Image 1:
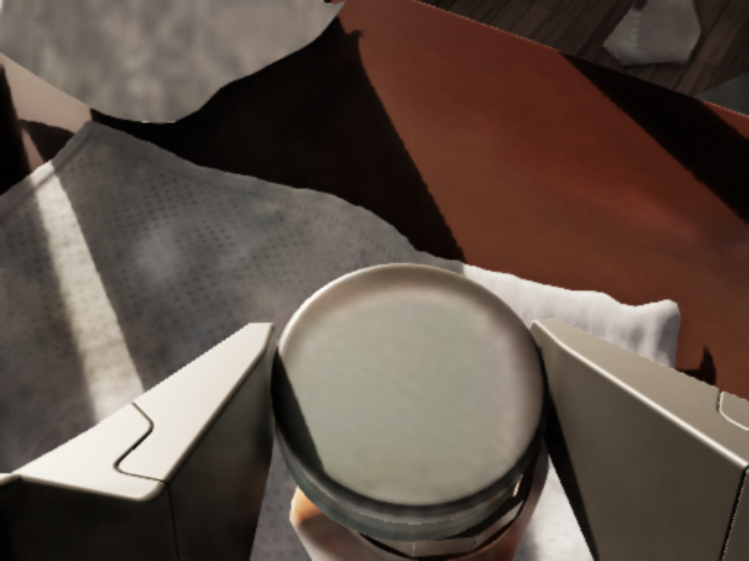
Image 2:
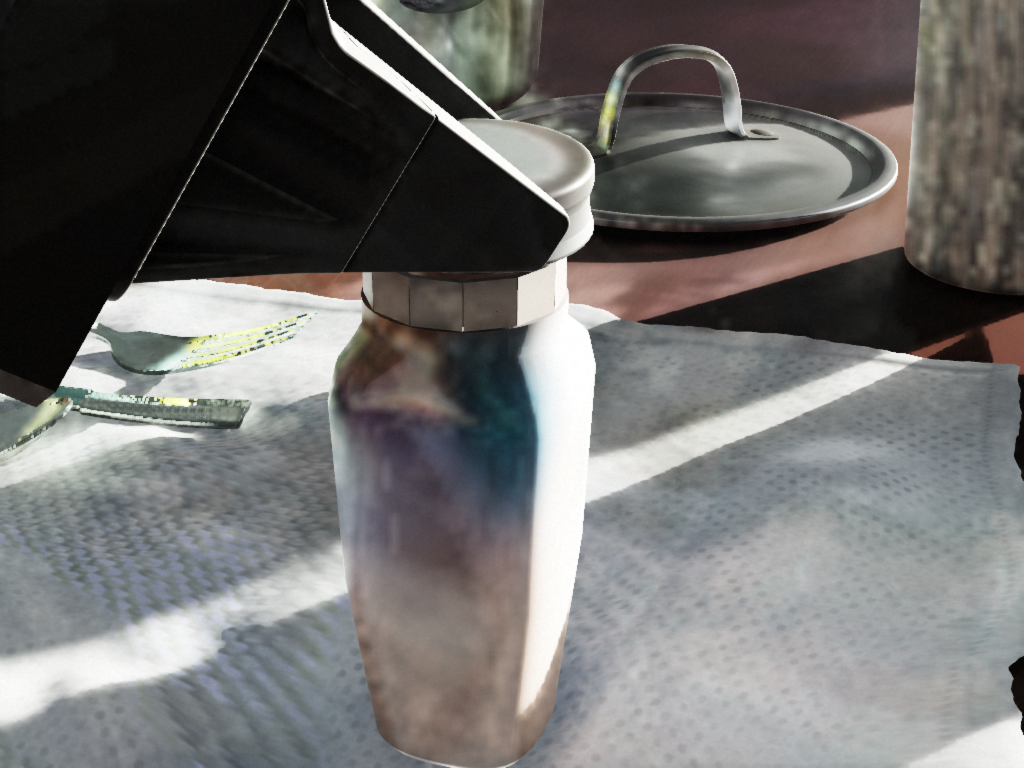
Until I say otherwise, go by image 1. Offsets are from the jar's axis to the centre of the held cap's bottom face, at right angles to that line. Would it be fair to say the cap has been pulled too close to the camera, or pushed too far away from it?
pushed
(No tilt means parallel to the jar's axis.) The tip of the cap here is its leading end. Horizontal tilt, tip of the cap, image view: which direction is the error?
Left
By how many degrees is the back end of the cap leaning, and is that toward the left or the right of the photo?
4°, toward the right.
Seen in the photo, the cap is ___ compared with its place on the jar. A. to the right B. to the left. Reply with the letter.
B
